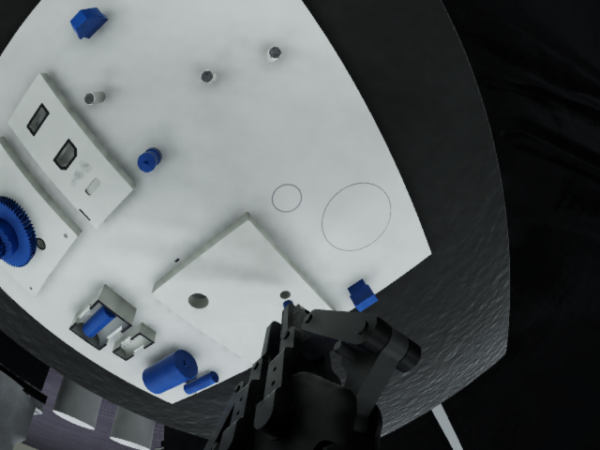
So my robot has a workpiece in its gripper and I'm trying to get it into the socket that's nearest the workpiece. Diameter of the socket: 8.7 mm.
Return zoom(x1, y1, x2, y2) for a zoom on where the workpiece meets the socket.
zoom(250, 240, 350, 340)
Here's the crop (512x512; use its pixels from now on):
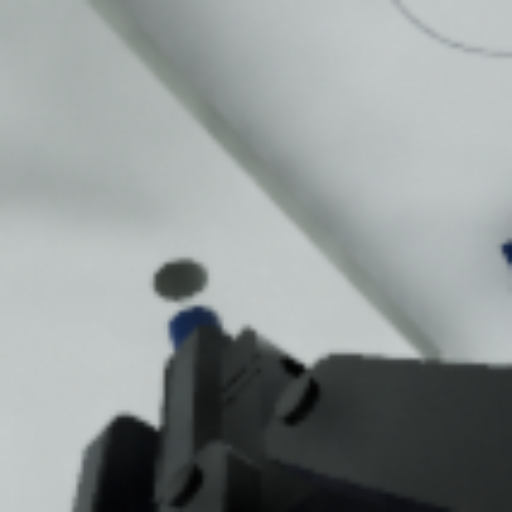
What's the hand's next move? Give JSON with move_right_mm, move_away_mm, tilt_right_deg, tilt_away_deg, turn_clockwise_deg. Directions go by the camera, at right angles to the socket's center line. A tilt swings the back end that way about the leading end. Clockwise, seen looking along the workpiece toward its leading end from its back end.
{"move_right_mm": -0.1, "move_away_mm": 10.0, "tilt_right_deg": 0, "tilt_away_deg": -1, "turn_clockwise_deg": 0}
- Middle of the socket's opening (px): (180, 281)
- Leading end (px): (193, 323)
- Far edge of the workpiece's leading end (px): (198, 340)
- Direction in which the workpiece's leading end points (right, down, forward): [-0.23, -0.47, 0.85]
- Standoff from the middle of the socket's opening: 20 mm
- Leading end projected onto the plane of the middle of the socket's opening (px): (169, 236)
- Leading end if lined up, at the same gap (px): (204, 367)
